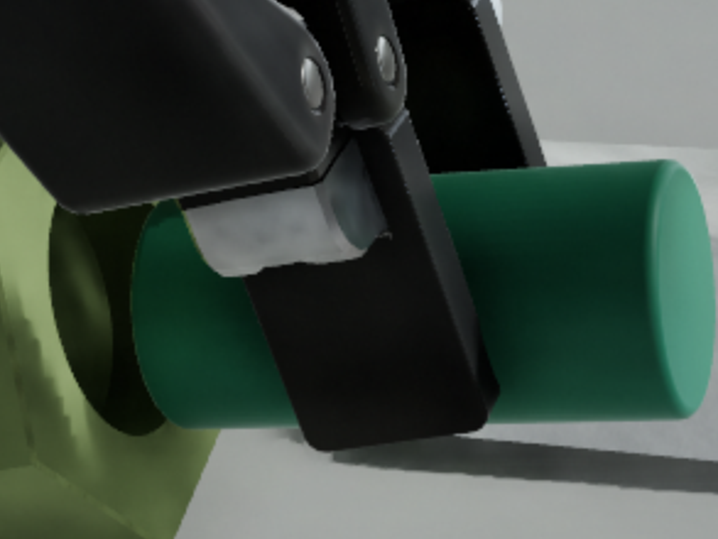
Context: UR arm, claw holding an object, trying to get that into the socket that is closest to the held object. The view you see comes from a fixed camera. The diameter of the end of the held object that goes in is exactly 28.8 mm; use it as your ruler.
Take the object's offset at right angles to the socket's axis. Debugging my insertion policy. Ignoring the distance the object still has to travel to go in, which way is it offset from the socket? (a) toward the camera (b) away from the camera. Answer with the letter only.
b
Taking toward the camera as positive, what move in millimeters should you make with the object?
5 mm
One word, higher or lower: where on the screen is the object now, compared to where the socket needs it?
lower
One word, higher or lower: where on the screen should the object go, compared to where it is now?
higher
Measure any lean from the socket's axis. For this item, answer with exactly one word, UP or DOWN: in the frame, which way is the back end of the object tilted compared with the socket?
DOWN
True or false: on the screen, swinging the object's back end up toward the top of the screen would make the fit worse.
False
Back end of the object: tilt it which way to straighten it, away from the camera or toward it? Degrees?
Toward the camera, 2°
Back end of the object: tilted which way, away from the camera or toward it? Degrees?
Away from the camera, 2°
